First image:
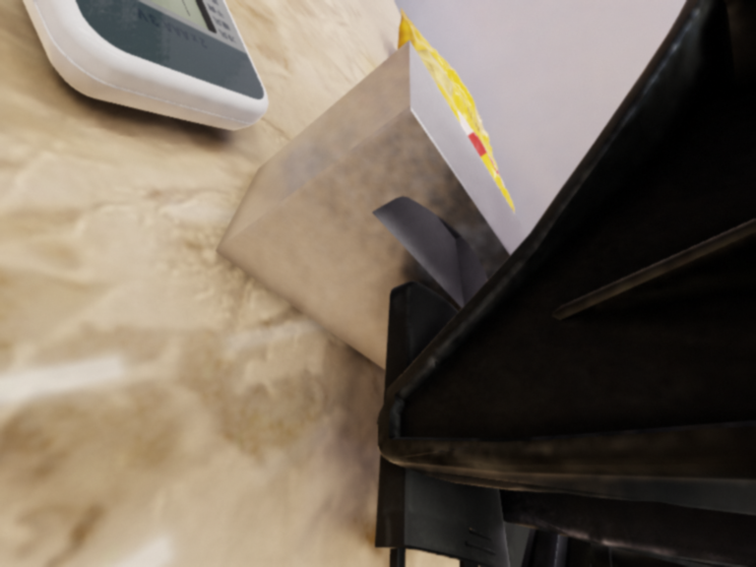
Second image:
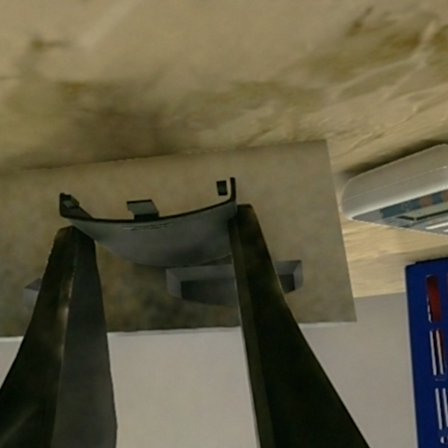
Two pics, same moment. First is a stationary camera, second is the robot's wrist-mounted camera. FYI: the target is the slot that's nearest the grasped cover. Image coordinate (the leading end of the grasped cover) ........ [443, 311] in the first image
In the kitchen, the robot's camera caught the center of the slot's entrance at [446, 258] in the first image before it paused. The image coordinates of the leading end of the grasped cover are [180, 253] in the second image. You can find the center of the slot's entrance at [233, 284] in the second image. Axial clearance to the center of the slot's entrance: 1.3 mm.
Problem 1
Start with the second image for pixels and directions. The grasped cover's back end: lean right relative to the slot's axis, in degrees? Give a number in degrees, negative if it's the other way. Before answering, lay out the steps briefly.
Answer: Leading end at [180, 253]
50 mm back along its center line: [150, 212]
If it were straight, that would be at [146, 212]
The difference has a component of 4.2 px right
At about 4.39 px/mm, that's 4.2 / 4.39 = 1.0 mm
Its back end leans asin(1.0 / 50) = 1° that way, so its leading end points left
=> 1
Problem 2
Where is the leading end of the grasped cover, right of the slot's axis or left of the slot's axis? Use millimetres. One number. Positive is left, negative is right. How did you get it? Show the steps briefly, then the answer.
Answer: Leading end at [180, 253], slot at [233, 284]
Gap along the axis ≈ 1.3 mm
Pushed straight in, it lands at [180, 254]
Its miss has a component of 52.3 px left
Scale that way ≈ 3.13 px/mm
Offset = 52.3 / 3.13 = 16.7 mm
=> 16.7
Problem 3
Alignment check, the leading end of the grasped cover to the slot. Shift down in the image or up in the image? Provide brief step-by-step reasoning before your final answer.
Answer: Leading end at [180, 253], slot at [233, 284]
Gap along the axis ≈ 1.3 mm
Pushed straight in, it lands at [180, 254]
Its miss has a component of 31.4 px up in the image
Scale that way ≈ 3.15 px/mm
Offset = 31.4 / 3.15 = 10.0 mm
=> Down
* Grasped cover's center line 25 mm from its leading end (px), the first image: [449, 395]
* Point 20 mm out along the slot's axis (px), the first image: [453, 325]
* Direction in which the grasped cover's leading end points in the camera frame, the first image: [0.07, -0.73, 0.68]
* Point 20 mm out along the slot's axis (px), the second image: [230, 275]
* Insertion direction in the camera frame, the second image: [0.18, 0.32, 0.93]
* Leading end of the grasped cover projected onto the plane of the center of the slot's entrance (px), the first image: [442, 307]
